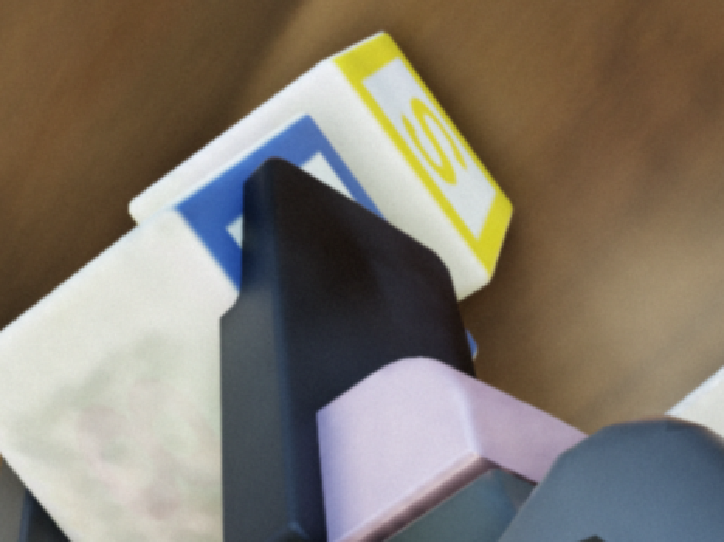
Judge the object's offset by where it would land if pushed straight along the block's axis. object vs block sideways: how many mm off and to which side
0.7 mm, left

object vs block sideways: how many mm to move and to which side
0.7 mm, right

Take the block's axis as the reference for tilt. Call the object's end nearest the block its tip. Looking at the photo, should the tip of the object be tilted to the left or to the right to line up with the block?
To the left.

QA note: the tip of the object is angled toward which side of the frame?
Right

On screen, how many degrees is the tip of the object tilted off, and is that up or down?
5°, up

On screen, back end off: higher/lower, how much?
Lower, 5°

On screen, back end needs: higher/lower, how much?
Higher, 5°

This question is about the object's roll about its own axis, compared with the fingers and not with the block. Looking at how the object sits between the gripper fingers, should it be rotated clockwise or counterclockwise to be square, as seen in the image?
Counterclockwise

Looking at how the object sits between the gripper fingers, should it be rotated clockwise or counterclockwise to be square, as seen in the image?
Counterclockwise

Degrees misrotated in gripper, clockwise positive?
+8°

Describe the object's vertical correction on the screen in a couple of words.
Move it up

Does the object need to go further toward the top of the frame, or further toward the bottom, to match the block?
Further toward the top
